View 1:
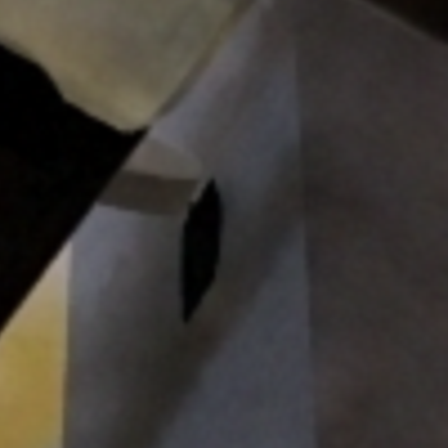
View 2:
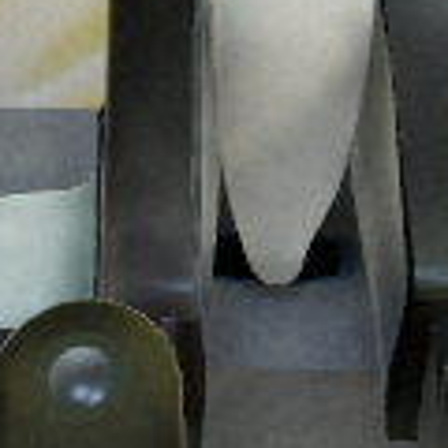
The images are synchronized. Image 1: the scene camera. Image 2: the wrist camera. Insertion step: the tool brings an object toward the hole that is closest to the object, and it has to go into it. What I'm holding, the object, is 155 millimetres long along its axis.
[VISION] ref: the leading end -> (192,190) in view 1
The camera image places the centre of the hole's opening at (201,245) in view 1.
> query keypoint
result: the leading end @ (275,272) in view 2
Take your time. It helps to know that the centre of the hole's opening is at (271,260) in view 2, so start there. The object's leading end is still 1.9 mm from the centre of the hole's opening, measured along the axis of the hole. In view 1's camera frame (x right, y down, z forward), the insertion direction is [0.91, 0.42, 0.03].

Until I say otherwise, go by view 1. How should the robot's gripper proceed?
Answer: Swing the object's tail end 4.2° up in the image and 3.1° towards the camera, pivoting on its leading end. Move the object 2.4 mm down in the image and 0.9 mm away from the camera. Then slide it straight in.
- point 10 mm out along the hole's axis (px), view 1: (30,166)
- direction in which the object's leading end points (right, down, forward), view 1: [0.94, 0.35, -0.03]
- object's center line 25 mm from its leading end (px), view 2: (289,41)
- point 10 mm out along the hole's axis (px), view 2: (274,182)
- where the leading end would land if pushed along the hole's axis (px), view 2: (274,286)
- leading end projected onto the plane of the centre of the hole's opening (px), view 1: (225,205)
